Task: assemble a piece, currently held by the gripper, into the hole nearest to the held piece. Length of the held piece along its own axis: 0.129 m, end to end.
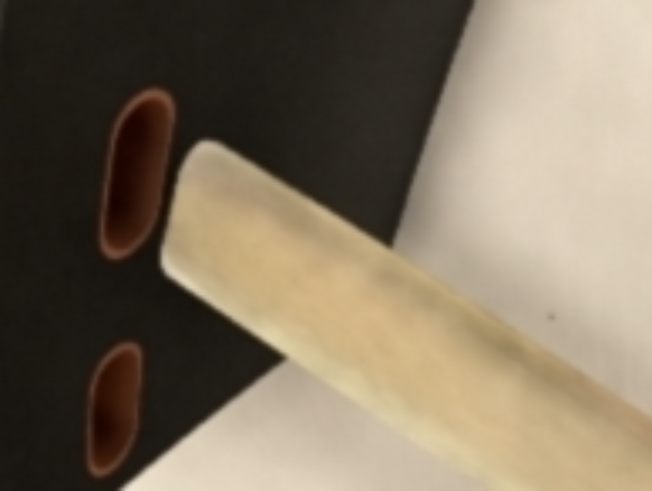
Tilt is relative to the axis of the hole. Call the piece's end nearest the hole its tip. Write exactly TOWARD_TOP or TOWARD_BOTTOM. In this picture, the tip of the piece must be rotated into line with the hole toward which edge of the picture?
TOWARD_BOTTOM

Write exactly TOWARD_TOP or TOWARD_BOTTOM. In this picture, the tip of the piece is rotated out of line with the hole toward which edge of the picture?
TOWARD_TOP

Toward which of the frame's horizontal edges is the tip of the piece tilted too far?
Toward the top edge

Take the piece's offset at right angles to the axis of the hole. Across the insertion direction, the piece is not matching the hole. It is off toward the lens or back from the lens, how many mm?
Toward the lens, 3.7 mm.

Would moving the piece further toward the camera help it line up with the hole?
No

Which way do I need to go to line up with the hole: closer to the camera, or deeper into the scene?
Deeper into the scene.
